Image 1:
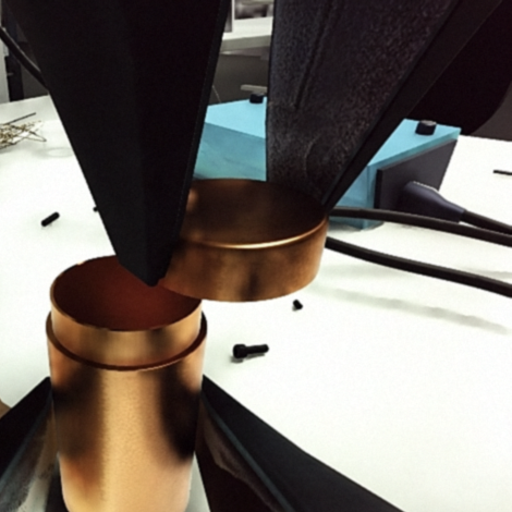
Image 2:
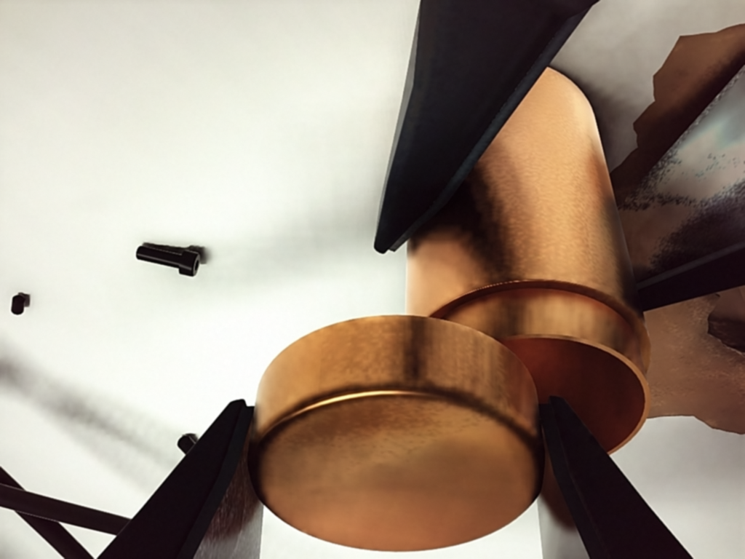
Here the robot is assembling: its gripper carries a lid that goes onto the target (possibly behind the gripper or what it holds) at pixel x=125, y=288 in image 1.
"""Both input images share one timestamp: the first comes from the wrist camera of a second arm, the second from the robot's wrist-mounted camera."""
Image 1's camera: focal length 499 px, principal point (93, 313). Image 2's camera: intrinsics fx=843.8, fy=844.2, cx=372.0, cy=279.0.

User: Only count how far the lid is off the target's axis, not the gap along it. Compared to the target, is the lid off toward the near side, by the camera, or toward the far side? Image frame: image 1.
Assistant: Toward the far side, 3.3 mm.
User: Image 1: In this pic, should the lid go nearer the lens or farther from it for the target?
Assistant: Nearer
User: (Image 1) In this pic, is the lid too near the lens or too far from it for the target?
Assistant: Too far
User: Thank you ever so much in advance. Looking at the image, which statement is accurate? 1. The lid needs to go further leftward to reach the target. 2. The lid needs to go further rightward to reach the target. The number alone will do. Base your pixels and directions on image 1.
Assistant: 1
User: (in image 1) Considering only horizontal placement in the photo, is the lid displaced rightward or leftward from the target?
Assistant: It's displaced rightward.
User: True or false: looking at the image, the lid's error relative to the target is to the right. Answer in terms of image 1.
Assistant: True
